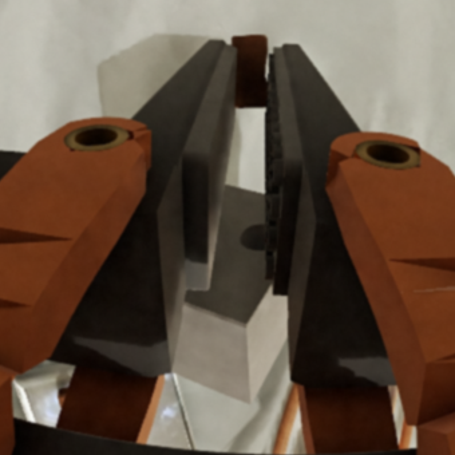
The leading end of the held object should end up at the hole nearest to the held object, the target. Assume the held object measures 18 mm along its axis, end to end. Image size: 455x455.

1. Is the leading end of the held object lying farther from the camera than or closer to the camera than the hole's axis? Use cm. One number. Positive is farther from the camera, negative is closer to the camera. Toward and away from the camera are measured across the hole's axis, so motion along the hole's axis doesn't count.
0.91
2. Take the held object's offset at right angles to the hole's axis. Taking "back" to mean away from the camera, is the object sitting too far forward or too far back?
too far back
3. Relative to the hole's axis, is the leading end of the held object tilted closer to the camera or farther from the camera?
closer
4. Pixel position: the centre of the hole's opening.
[261, 237]
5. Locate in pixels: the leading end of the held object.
[251, 108]
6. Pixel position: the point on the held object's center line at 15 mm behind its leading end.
[250, 45]
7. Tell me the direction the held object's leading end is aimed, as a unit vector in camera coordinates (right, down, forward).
[0.03, 0.98, 0.21]
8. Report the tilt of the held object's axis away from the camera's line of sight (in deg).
82°
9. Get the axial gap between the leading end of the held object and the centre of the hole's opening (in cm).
3.23 cm
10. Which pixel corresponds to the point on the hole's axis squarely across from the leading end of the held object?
[260, 124]
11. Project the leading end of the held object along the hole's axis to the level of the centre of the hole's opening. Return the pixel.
[254, 216]
